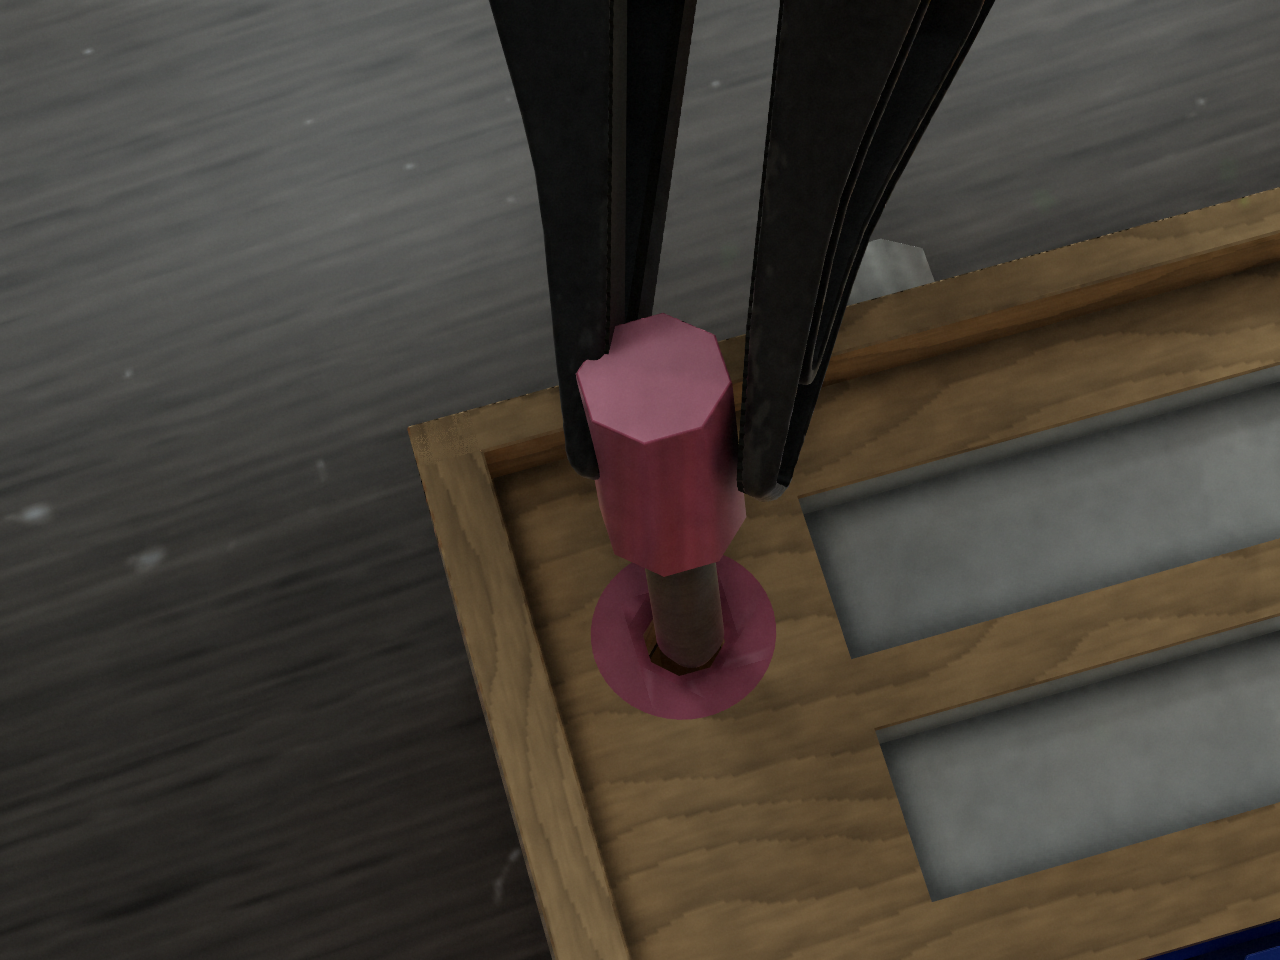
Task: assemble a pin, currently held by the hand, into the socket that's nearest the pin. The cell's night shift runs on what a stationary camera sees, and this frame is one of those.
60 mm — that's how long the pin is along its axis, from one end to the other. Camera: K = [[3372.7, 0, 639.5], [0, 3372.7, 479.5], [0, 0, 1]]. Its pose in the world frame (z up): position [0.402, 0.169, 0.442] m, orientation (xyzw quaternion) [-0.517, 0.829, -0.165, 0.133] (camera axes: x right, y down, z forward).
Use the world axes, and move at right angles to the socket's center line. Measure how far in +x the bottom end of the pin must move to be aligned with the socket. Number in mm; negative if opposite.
3
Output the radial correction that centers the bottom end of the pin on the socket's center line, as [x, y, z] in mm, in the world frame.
[2.8, -0.1, 0.0]
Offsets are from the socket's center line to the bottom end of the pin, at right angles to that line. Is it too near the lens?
Yes
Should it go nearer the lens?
No
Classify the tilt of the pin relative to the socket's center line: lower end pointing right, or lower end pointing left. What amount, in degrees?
right, 1 degree
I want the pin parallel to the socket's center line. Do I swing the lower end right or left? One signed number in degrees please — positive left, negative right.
1
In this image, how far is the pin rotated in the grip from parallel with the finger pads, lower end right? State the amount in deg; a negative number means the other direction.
0
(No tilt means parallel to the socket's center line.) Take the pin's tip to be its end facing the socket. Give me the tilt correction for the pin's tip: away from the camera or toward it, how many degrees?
Away from the camera, 6°
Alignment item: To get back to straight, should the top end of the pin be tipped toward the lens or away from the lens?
The top end should be tipped 6° toward the lens.
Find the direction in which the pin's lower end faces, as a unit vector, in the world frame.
[-0.11, 0.02, -0.99]
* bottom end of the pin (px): [692, 649]
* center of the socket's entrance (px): [683, 632]
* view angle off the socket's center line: 22 degrees
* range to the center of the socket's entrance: 40.0 cm
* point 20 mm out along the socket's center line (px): [676, 566]
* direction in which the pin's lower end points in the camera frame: [0.08, 0.51, 0.86]
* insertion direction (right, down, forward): [0.05, 0.41, 0.91]
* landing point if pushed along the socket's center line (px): [692, 652]
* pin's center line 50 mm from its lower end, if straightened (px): [675, 474]
